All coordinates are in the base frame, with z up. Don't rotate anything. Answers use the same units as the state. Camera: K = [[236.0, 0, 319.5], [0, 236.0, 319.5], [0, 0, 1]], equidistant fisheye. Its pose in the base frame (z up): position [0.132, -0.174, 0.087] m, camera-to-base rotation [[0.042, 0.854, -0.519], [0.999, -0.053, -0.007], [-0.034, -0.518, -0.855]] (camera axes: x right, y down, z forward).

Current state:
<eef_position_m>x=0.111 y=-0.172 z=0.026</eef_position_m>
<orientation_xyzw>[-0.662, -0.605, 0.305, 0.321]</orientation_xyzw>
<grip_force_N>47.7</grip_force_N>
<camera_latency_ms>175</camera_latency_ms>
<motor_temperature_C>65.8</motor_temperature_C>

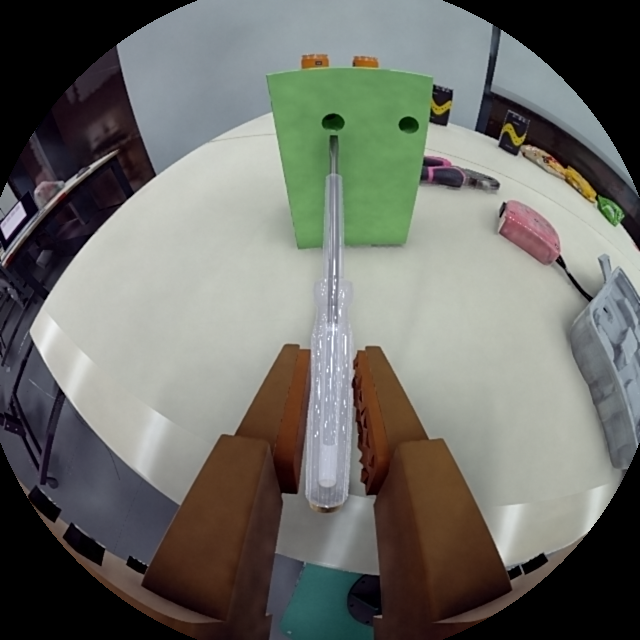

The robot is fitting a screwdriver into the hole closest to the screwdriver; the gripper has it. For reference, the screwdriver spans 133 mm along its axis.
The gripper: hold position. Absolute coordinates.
x=0.111 y=-0.172 z=0.026
